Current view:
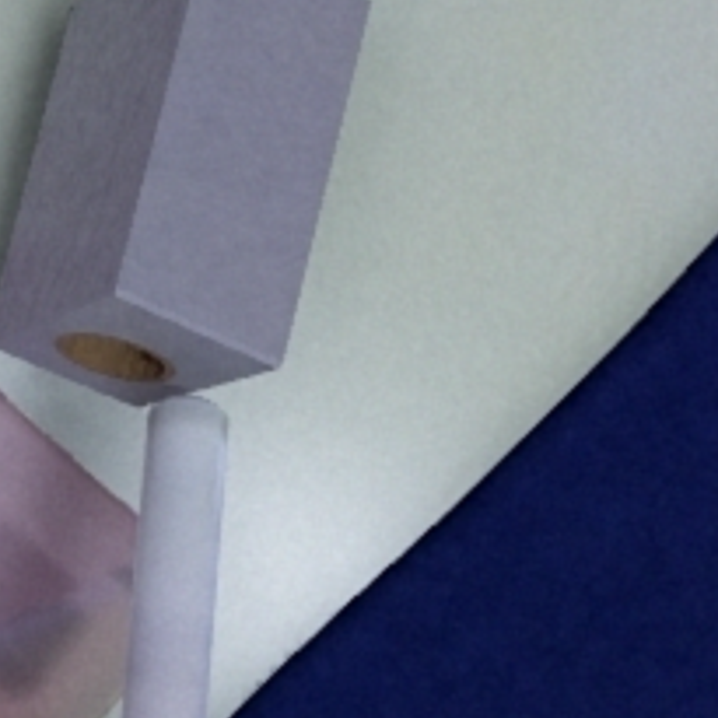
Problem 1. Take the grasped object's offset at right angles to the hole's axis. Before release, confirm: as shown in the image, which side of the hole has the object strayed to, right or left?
Right
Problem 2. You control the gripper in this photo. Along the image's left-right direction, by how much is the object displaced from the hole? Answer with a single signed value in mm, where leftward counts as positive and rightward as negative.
-7.6 mm
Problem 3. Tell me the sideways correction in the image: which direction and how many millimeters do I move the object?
Left, 7.6 mm
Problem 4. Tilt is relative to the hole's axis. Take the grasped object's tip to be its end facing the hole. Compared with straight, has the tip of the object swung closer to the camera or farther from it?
farther
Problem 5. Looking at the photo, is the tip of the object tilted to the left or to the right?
To the left.
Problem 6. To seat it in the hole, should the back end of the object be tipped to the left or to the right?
left
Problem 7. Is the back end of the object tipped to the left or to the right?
right
